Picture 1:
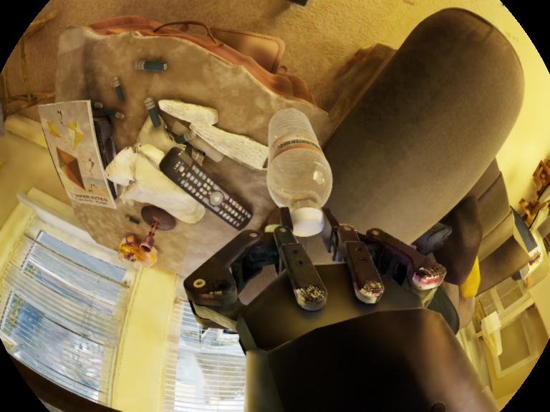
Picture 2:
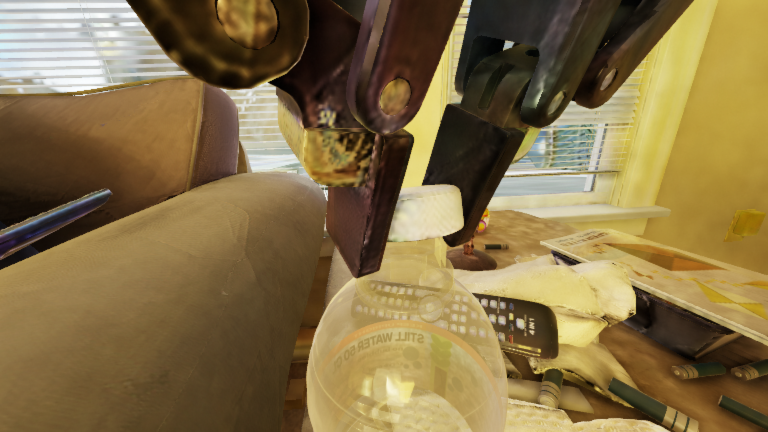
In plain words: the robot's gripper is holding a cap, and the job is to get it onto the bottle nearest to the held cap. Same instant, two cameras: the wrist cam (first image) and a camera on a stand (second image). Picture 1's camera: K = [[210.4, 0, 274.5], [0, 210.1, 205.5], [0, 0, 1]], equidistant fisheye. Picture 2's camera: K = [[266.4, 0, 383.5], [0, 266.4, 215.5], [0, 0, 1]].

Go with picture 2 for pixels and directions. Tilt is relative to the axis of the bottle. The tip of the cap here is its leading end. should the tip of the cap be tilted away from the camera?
yes

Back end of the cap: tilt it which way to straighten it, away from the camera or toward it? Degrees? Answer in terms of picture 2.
Toward the camera, 8°

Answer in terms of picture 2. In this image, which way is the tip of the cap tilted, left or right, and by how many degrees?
Right, 6 degrees

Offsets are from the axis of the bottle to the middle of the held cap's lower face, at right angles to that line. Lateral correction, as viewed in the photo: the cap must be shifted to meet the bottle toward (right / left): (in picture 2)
Left

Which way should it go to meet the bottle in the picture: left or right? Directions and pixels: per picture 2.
Left
